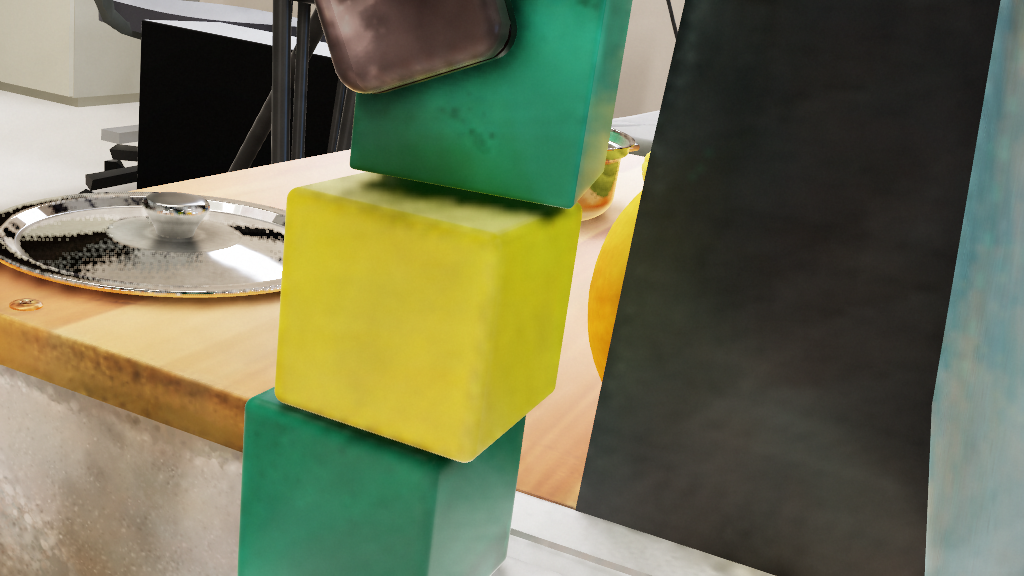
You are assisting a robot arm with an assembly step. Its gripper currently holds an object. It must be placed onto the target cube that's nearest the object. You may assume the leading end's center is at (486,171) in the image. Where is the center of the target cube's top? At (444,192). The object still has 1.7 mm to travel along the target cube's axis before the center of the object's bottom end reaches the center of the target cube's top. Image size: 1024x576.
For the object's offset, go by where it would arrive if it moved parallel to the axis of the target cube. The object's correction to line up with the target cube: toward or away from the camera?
Toward

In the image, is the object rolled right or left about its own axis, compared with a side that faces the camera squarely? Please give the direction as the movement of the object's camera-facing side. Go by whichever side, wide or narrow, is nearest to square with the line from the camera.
left

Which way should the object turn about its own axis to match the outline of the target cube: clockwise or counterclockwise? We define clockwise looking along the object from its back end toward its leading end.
clockwise

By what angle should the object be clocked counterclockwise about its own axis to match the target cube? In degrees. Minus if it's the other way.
-11

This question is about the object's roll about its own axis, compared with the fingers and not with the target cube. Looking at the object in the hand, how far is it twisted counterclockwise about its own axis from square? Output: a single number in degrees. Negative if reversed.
7

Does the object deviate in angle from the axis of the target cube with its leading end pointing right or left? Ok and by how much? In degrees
0°
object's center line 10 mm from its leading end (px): (495,99)
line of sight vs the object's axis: 79°
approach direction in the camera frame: [-0.14, 0.94, 0.30]
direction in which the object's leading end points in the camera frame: [-0.14, 0.95, 0.30]
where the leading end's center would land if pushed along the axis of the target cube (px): (484,184)
